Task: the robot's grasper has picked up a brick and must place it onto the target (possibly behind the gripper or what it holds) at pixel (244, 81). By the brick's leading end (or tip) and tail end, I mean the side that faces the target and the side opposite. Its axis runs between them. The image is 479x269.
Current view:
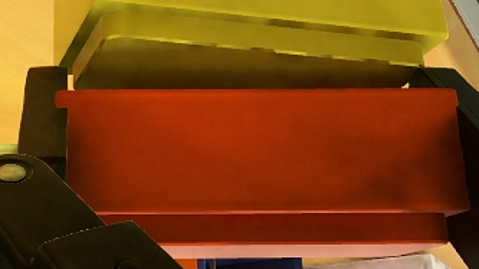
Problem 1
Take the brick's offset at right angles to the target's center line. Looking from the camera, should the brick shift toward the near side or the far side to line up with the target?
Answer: Far side

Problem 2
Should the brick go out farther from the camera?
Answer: Yes

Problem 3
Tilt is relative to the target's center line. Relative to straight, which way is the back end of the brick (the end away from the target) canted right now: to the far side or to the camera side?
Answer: Far side

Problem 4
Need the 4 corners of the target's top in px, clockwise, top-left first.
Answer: [106, 33], [435, 67], [356, 119], [67, 94]

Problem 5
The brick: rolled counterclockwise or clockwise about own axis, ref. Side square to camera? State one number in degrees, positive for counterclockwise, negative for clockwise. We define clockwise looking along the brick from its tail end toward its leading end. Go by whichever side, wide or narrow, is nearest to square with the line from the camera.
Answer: -12

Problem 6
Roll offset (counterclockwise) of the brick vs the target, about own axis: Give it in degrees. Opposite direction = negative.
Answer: 12

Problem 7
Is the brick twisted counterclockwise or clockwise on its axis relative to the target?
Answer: Counterclockwise

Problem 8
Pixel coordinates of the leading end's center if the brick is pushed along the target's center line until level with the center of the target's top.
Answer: [234, 78]

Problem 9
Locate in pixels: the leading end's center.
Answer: [237, 111]

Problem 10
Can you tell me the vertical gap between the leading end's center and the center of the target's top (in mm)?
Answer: 6.2

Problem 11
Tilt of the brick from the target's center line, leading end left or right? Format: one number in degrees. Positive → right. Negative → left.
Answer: 1
